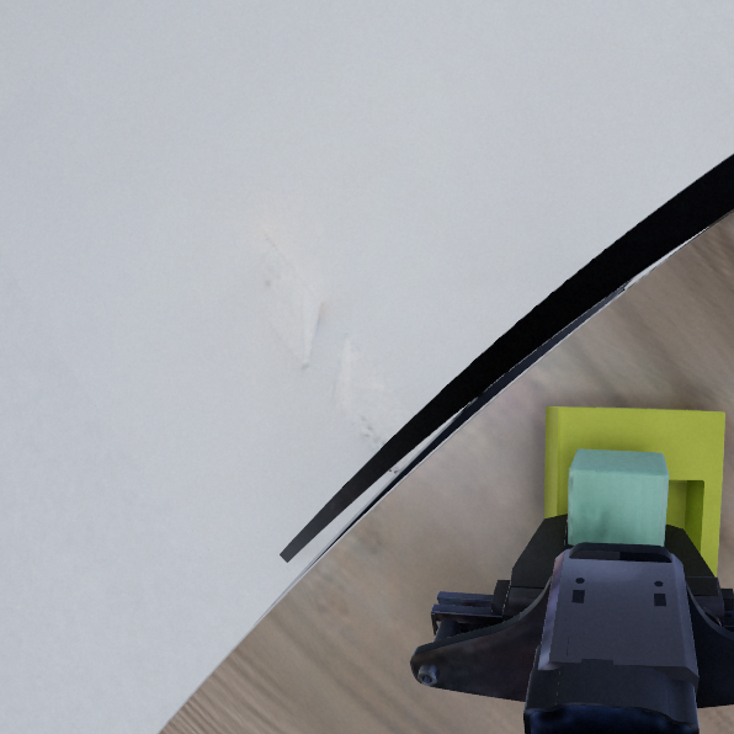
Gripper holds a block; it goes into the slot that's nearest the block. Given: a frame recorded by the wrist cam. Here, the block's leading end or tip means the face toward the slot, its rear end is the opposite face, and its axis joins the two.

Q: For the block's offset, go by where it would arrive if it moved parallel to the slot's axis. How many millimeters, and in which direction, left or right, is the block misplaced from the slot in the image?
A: 19.6 mm, left
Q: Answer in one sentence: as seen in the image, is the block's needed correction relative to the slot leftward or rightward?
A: Its needed correction is rightward.
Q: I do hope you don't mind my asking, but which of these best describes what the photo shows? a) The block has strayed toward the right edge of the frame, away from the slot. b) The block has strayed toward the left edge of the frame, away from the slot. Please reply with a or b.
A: b
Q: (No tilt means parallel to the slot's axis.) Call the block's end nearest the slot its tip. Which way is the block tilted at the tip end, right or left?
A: Right
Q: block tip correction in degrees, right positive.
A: -15
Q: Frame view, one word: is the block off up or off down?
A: up
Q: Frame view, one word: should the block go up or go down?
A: down
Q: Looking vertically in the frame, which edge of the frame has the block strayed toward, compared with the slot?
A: The top edge
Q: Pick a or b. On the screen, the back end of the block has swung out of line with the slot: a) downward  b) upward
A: a
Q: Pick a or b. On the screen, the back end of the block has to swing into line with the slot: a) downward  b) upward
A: b
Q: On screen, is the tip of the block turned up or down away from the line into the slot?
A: up
